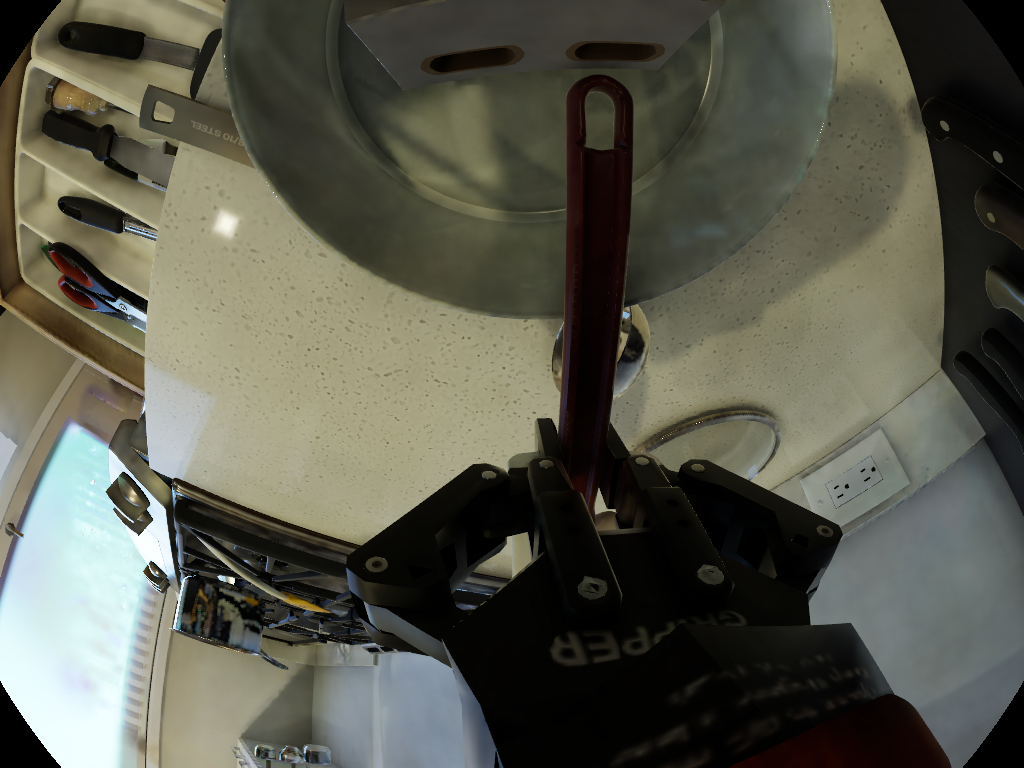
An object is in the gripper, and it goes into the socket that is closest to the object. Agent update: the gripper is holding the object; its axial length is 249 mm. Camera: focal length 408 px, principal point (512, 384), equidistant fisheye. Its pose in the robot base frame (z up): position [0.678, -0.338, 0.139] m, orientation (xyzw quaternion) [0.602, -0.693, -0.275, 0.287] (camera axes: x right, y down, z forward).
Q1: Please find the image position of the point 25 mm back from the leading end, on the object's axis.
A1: (599, 152)
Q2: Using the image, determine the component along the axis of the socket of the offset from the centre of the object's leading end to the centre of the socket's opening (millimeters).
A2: 3.0
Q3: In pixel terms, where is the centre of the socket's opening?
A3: (615, 51)
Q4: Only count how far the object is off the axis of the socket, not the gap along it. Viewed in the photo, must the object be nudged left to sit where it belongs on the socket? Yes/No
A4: No
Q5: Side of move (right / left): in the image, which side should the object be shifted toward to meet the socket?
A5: Right
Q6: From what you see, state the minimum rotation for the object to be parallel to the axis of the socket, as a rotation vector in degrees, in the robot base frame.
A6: [3, 5, 6]
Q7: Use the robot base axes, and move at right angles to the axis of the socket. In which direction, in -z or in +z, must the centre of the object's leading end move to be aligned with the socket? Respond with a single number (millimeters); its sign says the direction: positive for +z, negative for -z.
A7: +10.5
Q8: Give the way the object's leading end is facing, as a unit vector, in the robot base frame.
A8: [0.92, -0.13, -0.36]
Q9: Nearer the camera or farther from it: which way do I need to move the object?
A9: Nearer the camera.
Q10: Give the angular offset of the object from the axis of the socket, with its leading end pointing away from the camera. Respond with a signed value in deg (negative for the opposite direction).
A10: -2.6
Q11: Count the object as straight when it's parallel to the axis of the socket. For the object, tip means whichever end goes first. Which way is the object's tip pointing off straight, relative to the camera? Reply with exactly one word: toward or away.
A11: toward
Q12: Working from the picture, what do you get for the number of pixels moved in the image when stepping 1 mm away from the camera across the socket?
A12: 1.4
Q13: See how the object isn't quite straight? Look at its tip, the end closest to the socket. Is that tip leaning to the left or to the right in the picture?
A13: Right
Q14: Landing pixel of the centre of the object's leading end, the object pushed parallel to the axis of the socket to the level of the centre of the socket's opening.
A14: (598, 66)
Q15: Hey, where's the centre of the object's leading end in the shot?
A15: (599, 75)
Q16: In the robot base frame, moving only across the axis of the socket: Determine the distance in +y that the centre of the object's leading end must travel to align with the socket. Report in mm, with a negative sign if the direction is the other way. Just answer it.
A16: -2.5
